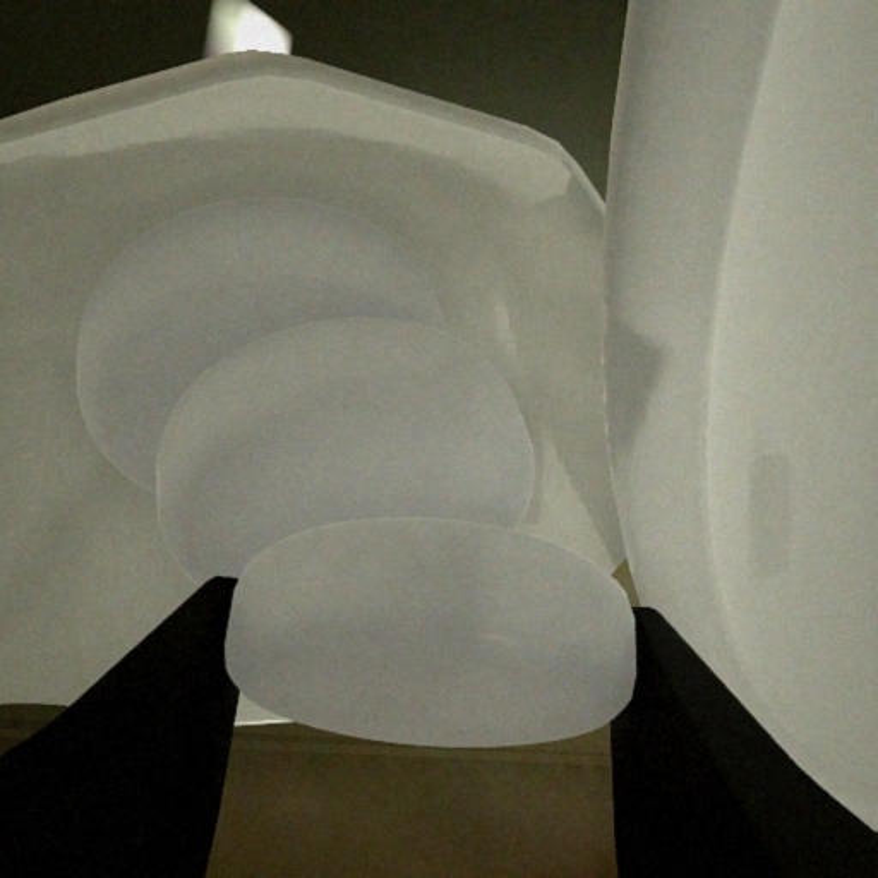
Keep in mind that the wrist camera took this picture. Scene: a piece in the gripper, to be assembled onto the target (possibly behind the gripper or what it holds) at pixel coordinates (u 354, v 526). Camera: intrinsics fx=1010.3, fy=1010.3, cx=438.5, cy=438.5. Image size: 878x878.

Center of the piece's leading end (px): (434, 591)
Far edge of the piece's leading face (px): (451, 651)
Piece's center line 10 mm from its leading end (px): (428, 678)
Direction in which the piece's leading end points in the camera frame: [0.06, -0.87, 0.50]
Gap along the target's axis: 7.9 mm
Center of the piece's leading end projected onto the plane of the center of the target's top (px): (422, 536)
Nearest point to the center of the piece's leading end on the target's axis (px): (363, 582)
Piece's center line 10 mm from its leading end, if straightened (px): (452, 668)
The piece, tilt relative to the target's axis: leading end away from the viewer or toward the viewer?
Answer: Toward
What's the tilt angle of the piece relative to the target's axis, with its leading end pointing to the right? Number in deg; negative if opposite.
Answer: 15.6
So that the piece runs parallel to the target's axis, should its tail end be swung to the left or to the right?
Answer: Right
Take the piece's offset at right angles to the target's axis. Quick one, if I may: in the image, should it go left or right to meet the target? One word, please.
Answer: left
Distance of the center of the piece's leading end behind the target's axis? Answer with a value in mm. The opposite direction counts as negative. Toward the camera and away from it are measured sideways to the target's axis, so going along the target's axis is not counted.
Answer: 4.5
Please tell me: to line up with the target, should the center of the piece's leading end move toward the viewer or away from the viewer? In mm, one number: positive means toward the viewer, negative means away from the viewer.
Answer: 4.5
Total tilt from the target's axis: 19.8°
